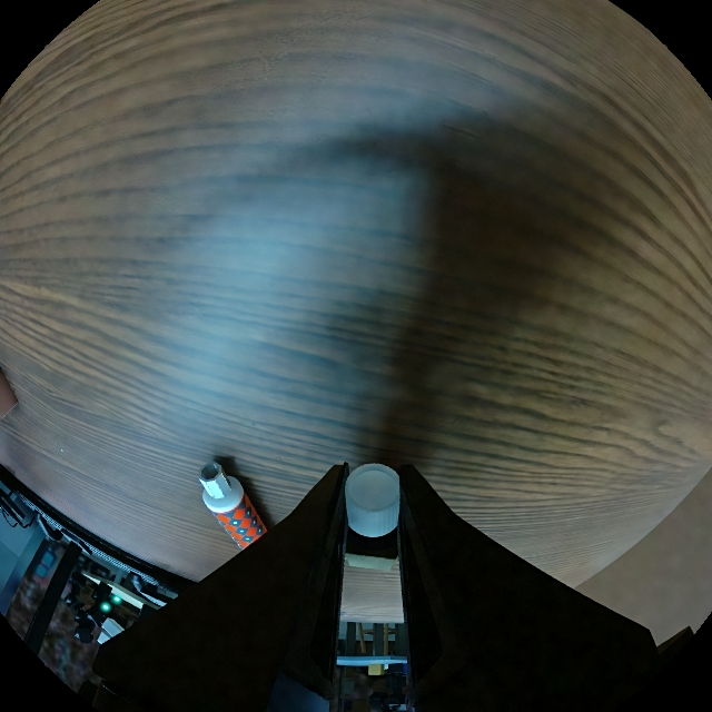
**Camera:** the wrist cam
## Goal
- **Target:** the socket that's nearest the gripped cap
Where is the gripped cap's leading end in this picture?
[373, 511]
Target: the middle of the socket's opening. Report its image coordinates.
[375, 517]
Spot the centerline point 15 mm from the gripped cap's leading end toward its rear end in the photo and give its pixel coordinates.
[373, 490]
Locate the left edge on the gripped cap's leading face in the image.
[344, 510]
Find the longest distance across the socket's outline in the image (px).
56 px
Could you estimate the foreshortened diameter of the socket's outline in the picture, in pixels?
51 px
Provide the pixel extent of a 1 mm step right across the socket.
3.0
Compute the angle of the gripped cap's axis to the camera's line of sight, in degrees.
24°
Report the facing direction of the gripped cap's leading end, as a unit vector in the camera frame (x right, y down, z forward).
[0.03, 0.80, 0.60]
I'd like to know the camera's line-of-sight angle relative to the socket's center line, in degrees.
18°
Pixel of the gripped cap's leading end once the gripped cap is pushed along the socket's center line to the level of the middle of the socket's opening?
[372, 517]
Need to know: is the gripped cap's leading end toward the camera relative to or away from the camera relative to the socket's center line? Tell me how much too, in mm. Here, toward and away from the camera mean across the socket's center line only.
0 mm
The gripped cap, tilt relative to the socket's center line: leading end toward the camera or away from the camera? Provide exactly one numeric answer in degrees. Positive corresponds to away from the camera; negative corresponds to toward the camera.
-5
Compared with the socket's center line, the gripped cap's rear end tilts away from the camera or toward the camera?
away
